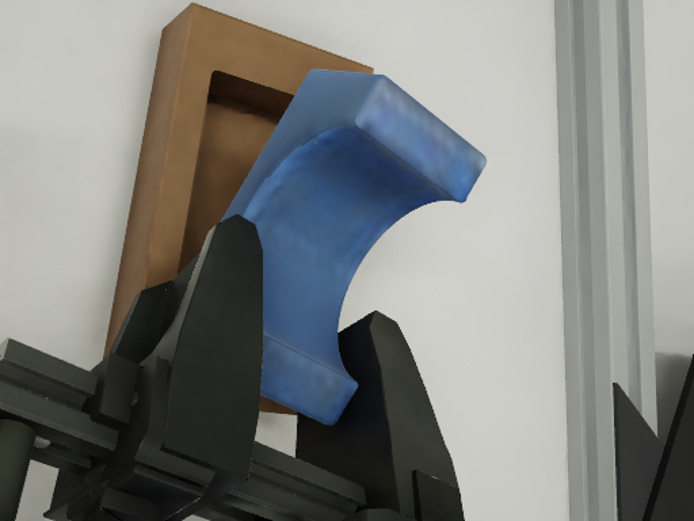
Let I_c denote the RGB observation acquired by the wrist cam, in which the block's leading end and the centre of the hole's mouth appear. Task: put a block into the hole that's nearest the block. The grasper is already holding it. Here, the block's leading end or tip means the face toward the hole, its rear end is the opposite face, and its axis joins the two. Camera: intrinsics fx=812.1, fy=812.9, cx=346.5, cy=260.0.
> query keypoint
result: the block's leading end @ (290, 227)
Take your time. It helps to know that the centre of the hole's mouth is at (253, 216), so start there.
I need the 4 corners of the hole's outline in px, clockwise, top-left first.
(212, 68), (330, 106), (292, 358), (165, 340)
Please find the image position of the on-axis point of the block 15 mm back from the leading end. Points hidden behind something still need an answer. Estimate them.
(322, 243)
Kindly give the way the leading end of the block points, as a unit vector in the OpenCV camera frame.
[-0.47, -0.24, 0.85]
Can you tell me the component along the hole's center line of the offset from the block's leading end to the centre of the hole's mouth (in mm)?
17.9
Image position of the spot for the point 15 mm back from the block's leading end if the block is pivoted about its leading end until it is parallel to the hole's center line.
(324, 221)
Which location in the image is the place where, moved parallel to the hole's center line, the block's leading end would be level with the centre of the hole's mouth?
(255, 232)
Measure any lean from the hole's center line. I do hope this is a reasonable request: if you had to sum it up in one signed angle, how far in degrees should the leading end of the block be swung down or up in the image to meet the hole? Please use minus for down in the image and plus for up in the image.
-16°
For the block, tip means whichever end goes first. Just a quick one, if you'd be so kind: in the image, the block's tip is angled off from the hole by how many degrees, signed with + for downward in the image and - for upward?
-16°
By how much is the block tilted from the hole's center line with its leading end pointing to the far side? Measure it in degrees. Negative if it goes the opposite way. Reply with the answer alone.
5
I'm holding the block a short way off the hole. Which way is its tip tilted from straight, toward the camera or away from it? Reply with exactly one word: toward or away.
away
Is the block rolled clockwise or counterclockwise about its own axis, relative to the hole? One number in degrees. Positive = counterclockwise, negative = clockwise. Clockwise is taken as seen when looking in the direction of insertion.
-16
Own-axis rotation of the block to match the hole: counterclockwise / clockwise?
counterclockwise
